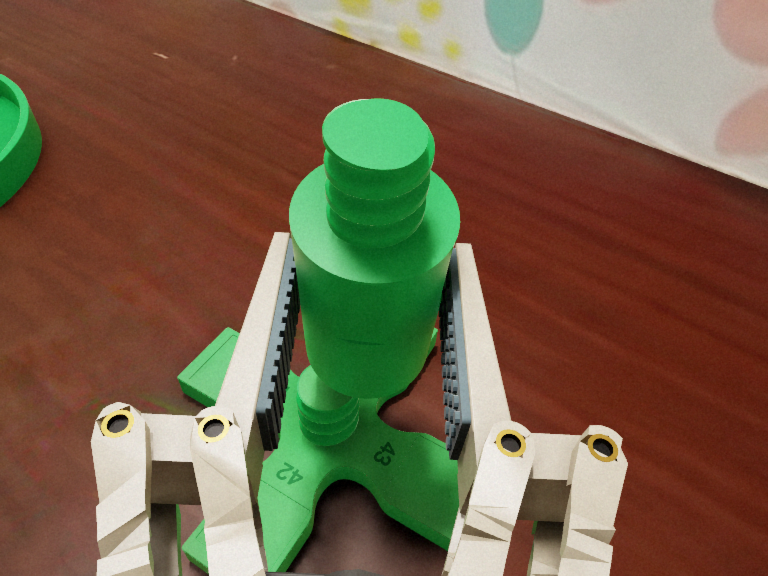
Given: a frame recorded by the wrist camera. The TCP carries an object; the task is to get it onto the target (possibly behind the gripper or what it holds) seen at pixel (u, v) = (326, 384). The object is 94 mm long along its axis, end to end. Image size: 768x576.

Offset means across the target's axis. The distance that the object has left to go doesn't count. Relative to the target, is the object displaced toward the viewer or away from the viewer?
Away from the viewer
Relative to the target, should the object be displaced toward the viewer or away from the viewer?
Toward the viewer
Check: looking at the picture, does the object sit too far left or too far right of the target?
Too far right
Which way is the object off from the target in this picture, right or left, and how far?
Right, 14.4 mm
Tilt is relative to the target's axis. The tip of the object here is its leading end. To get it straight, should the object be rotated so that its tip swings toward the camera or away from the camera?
Toward the camera
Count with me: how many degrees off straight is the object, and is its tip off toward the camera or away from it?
9 degrees, away from the camera.
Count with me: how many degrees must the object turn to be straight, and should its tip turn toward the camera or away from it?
9 degrees, toward the camera.
